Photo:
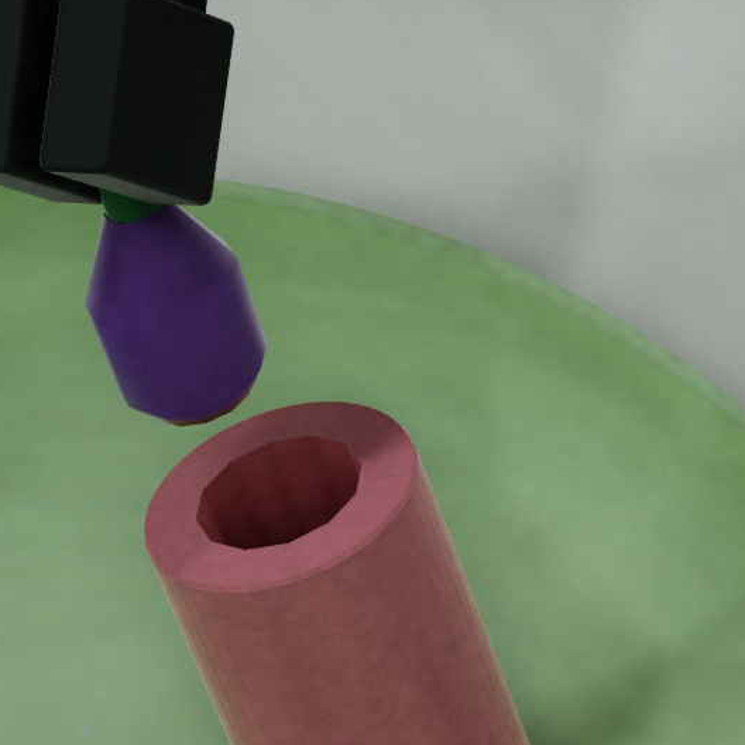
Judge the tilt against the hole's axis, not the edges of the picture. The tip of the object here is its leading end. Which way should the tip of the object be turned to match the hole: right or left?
Right
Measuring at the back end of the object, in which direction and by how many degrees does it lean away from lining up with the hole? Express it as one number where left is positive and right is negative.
-2°
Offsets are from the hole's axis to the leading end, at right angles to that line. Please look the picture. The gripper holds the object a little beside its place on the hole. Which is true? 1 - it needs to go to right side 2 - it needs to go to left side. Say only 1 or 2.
1
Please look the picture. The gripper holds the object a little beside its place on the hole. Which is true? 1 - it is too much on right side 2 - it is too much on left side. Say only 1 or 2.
2
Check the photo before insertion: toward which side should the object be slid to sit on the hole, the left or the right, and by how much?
The right, 3.3 mm
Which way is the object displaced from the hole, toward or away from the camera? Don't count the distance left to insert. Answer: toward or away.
away
